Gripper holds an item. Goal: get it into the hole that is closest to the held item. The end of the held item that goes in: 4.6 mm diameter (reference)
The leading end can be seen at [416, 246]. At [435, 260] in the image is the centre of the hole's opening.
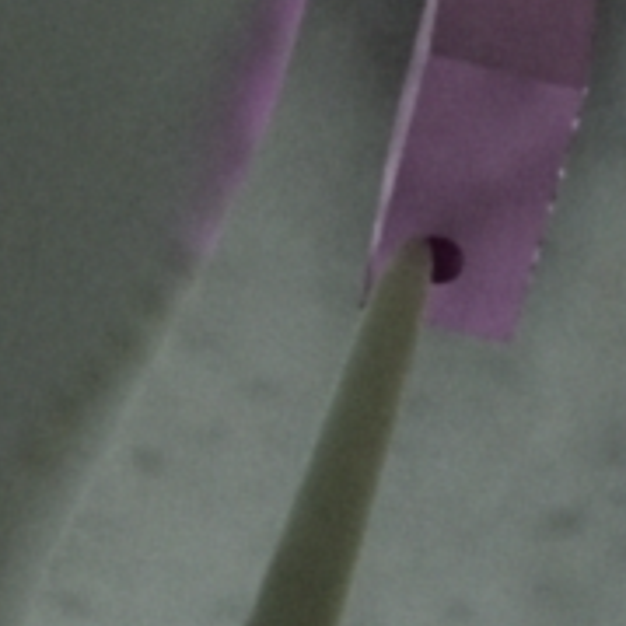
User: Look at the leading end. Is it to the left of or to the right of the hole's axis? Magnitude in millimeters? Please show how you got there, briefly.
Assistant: Leading end at [416, 246], hole at [435, 260]
Gap along the axis ≈ 1.9 mm
Pushed straight in, it lands at [418, 234]
Its miss has a component of 20.6 px to the left
Scale that way ≈ 10.86 px/mm
Offset = 20.6 / 10.86 = 1.9 mm
Answer: 1.9 mm left

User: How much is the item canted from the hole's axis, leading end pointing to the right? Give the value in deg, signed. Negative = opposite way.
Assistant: +3

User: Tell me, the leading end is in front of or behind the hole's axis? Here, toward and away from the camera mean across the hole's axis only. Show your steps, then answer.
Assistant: Leading end at [416, 246], hole at [435, 260]
Gap along the axis ≈ 1.9 mm
Pushed straight in, it lands at [418, 234]
Its miss has a component of 22.4 px toward the viewer
Scale that way ≈ 9.04 px/mm
Offset = 22.4 / 9.04 = 2.5 mm
Answer: in front

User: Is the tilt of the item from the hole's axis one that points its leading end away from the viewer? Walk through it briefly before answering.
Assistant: If it were straight, the item would be seen about 34° from end-on
It's seen about 17° from end-on
Its tail end leans 34 - 17 = 17° toward the viewer, so its leading end points away from the viewer
Answer: yes
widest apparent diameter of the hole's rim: 57 px
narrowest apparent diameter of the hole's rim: 47 px
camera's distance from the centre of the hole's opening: 30.0 cm
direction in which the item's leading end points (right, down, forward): [0.05, -0.18, 0.98]
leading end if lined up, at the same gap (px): [433, 271]
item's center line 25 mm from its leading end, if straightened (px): [389, 410]
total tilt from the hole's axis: 17°
